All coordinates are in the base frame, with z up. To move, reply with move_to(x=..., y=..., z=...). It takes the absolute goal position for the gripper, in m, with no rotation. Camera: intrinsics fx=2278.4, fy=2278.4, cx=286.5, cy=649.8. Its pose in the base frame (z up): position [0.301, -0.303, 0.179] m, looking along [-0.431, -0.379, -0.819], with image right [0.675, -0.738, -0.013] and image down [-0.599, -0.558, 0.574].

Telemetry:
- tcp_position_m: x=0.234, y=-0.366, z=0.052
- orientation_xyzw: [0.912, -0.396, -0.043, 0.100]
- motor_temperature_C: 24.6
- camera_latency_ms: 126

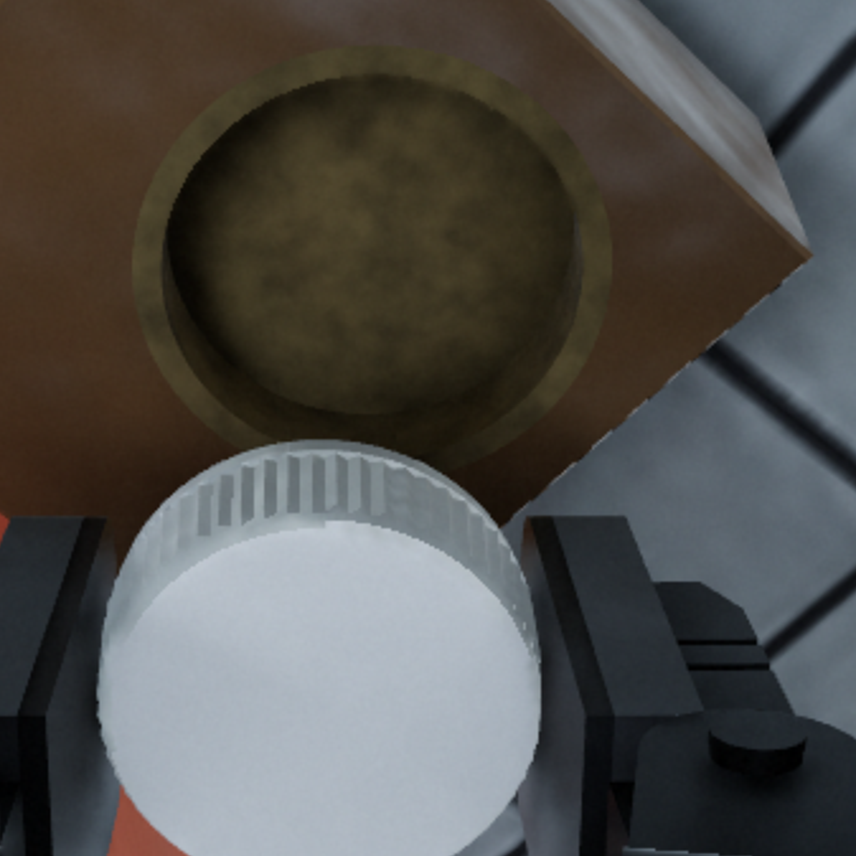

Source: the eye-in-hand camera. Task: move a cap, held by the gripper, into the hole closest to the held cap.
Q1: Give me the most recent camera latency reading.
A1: 126 ms
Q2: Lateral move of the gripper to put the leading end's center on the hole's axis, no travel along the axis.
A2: move_to(x=0.249, y=-0.357, z=0.052)
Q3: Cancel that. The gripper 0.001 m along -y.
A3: move_to(x=0.234, y=-0.367, z=0.052)
